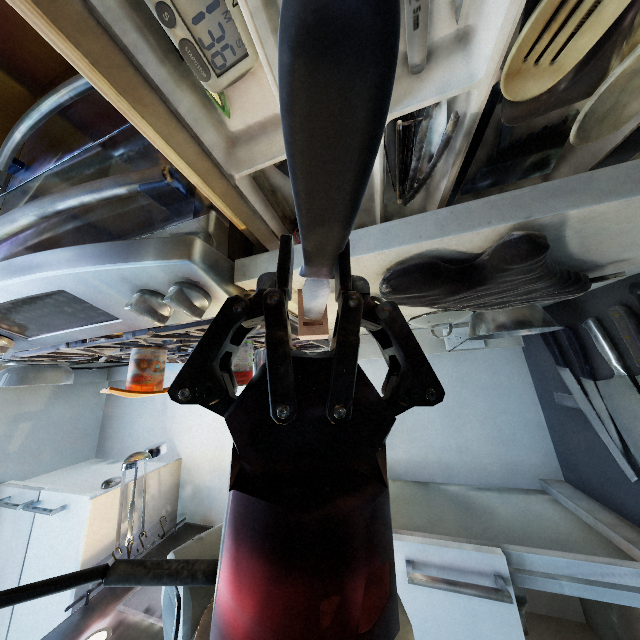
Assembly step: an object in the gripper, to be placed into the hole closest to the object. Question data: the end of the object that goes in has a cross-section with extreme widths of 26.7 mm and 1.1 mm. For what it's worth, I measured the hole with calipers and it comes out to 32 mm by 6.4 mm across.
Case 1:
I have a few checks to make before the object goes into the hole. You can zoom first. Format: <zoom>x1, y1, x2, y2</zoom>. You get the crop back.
<zoom>260, 280, 360, 380</zoom>
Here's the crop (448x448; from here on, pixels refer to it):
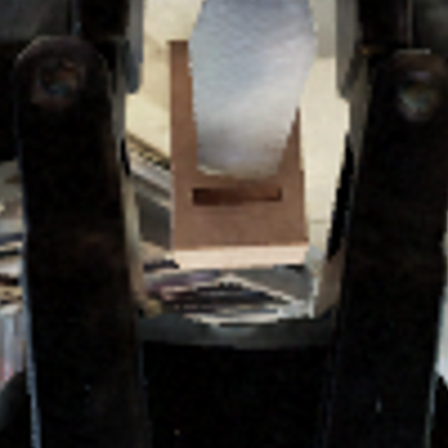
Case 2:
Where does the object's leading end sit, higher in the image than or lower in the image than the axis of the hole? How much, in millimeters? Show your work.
Leading end at (238, 175), hole at (236, 195)
Gap along the axis ≈ 6.5 mm
Pushed straight in, it lands at (238, 180)
Its miss has a component of 14.9 px up in the image
Scale that way ≈ 2.72 px/mm
Offset = 14.9 / 2.72 = 5.5 mm
Answer: higher, 5.5 mm
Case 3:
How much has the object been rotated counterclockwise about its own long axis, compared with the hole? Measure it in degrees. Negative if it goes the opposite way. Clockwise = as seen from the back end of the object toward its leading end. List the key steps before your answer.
Across its leading end, its midline runs from (217, 174) to (259, 176)
Matched to the hole, that would run from (217, 176) to (259, 174)
So it's rolled about 5° clockwise
Answer: -5
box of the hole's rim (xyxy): [191, 184, 282, 206]
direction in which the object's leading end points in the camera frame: [-0.05, 0.24, 0.97]
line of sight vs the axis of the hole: 14 degrees
